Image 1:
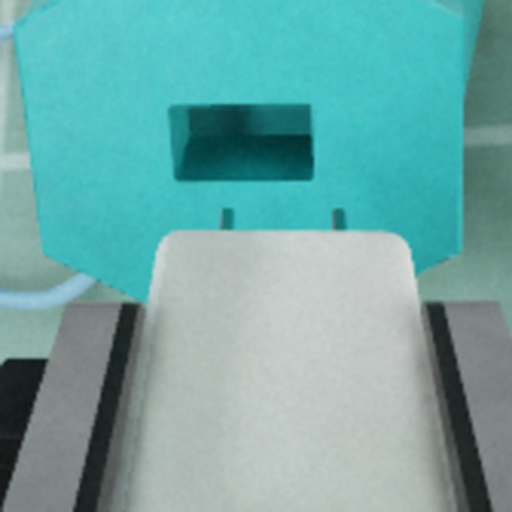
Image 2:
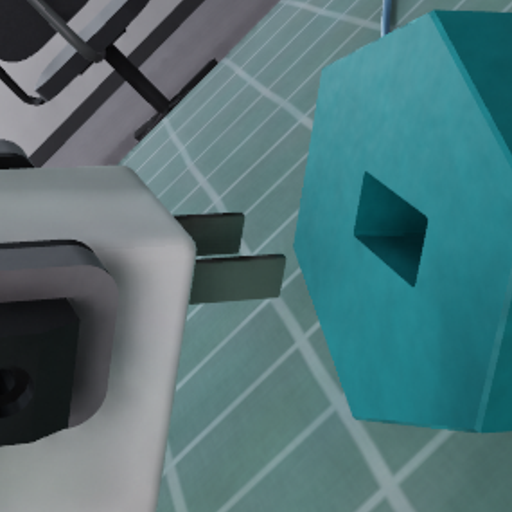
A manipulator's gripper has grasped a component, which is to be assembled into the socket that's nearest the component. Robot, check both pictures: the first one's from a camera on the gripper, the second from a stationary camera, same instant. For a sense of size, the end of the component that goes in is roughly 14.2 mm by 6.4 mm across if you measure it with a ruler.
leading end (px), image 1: (282, 231)
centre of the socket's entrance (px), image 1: (241, 143)
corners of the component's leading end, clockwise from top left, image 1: (221, 205), (345, 207), (343, 256), (221, 255)
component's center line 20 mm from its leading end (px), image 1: (282, 325)
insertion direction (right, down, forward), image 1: [0.09, -0.39, 0.92]
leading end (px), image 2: (260, 253)
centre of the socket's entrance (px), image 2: (388, 227)
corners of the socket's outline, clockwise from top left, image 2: (364, 170), (428, 218), (414, 289), (353, 235)
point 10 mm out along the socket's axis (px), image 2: (328, 228)
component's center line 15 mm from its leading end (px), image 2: (162, 259)
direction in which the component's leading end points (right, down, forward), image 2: [0.95, -0.02, 0.30]
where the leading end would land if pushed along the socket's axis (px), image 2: (412, 250)
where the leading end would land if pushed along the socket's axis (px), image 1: (295, 146)
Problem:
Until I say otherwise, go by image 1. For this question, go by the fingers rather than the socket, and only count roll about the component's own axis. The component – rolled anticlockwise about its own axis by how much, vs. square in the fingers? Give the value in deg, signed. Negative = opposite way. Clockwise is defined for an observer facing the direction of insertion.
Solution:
-1
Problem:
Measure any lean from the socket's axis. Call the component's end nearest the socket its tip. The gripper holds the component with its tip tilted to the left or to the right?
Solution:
The tip is tilted to the left.
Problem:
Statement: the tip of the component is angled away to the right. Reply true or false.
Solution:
false
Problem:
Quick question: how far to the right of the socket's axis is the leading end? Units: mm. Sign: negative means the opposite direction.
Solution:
7.1
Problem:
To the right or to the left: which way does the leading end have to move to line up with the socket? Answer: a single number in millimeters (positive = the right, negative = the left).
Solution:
-7.1
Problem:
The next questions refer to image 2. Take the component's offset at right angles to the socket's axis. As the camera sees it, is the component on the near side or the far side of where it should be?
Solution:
the near side
